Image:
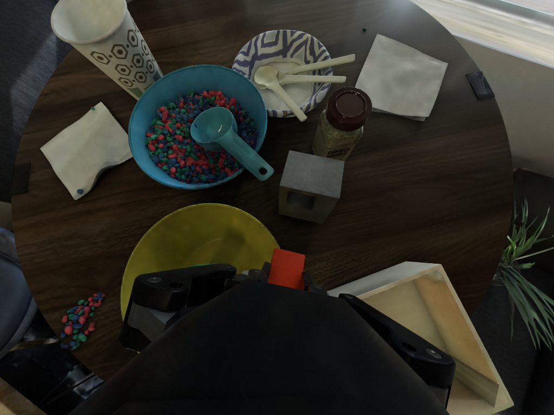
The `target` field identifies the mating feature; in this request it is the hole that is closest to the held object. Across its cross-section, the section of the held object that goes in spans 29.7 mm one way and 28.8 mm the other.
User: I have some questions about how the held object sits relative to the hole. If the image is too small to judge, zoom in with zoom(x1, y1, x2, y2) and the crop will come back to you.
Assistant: zoom(240, 140, 380, 280)
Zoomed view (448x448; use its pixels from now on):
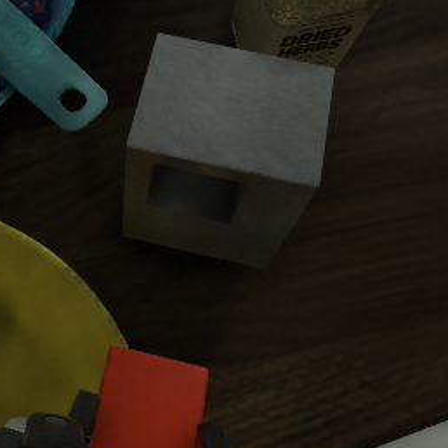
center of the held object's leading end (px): (153, 376)
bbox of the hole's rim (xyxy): [146, 162, 247, 224]
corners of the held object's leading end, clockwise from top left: (110, 342), (210, 366), (191, 406), (103, 384)
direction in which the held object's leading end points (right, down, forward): [0.21, -0.75, 0.62]
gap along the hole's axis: 61 mm
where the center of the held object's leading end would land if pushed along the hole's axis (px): (191, 200)
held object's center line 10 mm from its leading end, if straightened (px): (145, 409)
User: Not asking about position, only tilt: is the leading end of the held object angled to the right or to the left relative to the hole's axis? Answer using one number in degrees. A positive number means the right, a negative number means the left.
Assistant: -1
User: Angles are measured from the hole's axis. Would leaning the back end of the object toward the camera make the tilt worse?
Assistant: Yes
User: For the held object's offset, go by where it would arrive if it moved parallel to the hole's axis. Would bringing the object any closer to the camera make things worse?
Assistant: No
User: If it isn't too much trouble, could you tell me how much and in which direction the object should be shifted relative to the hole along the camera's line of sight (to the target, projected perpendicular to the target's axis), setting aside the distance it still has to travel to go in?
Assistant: 4 mm toward the camera
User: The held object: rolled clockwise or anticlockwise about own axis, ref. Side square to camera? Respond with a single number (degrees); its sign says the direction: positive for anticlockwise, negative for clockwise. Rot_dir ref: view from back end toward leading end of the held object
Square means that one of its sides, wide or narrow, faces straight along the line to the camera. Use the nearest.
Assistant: -3
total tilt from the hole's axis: 14°
